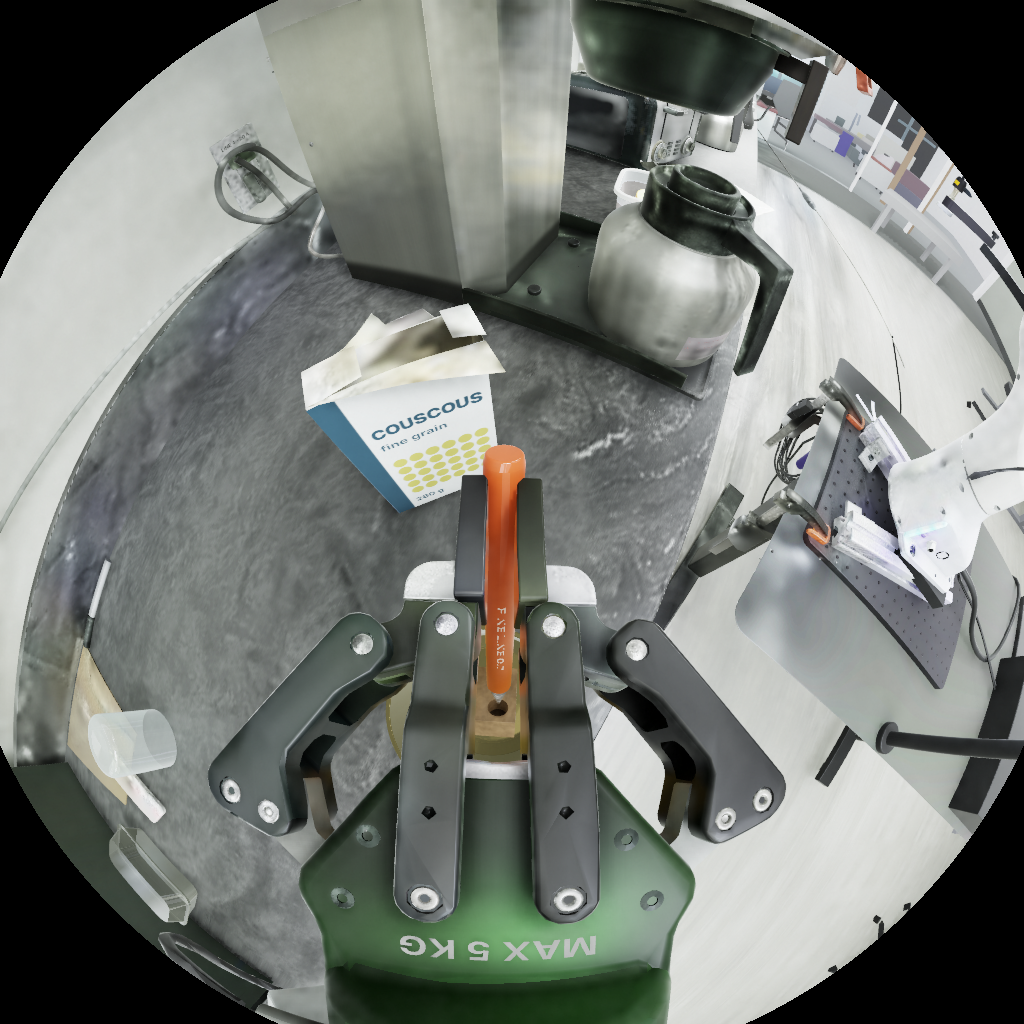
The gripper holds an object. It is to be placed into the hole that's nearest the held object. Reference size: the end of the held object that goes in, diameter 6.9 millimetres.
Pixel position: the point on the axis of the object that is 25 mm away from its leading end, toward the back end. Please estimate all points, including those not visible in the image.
(498, 681)

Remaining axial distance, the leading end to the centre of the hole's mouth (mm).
15.0 mm

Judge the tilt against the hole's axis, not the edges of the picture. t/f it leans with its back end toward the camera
true

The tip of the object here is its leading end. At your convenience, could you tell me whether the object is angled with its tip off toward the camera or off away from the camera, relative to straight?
Away

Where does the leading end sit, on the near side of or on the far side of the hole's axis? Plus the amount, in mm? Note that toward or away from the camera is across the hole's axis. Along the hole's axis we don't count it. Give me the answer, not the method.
5.4 mm to the near side

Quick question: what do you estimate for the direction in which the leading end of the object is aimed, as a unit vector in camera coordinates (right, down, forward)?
[-0.03, 0.81, 0.59]

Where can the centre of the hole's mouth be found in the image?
(497, 707)

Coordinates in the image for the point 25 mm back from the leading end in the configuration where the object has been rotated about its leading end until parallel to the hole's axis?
(498, 677)

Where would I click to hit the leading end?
(498, 702)

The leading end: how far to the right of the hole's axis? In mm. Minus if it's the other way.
0.3

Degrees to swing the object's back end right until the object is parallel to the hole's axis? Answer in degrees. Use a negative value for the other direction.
0

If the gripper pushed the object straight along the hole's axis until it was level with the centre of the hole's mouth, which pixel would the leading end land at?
(498, 715)
